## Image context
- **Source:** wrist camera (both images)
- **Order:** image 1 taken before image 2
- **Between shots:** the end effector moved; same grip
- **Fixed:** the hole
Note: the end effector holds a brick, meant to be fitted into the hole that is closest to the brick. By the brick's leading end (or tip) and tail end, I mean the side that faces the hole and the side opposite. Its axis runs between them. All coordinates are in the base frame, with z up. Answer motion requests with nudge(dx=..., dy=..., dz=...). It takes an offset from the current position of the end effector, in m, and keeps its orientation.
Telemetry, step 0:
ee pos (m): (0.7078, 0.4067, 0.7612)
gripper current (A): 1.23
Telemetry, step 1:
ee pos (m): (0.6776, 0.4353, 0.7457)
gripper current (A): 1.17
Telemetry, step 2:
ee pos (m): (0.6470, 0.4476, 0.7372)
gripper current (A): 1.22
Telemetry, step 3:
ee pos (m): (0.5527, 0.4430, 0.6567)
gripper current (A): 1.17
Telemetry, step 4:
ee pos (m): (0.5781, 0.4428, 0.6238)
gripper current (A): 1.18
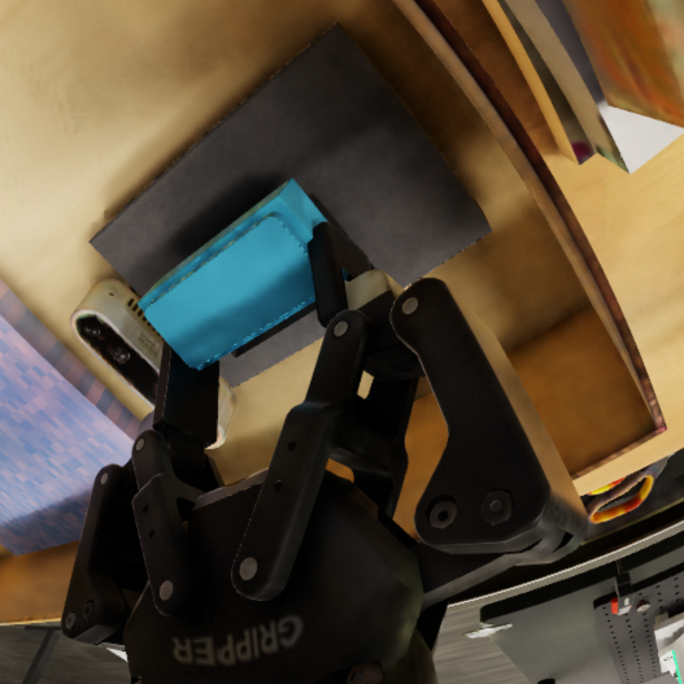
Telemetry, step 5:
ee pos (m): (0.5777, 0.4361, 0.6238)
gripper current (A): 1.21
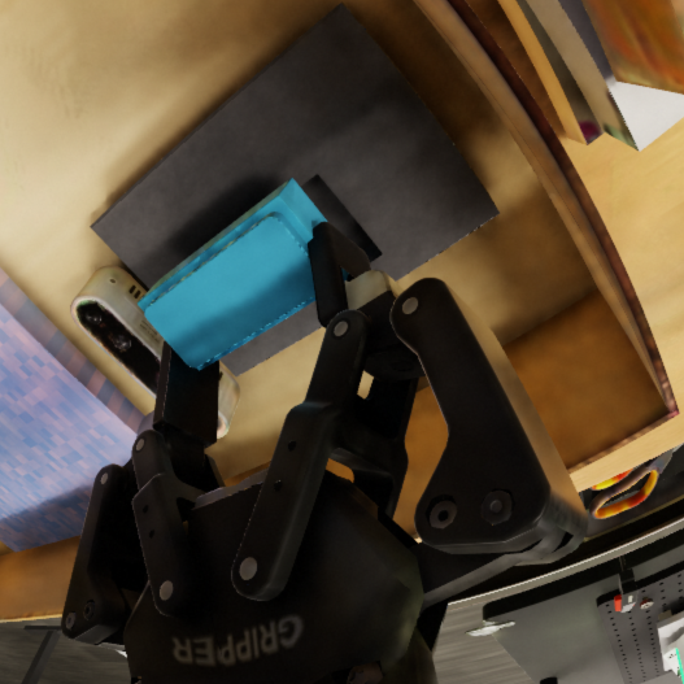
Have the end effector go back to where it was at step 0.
nudge(dx=0.1301, dy=-0.0294, dz=0.1374)
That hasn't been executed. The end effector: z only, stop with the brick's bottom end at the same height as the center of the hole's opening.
nudge(dx=0.0000, dy=0.0000, dz=-0.0117)
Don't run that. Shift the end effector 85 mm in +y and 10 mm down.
nudge(dx=0.0000, dy=0.0850, dz=-0.0100)
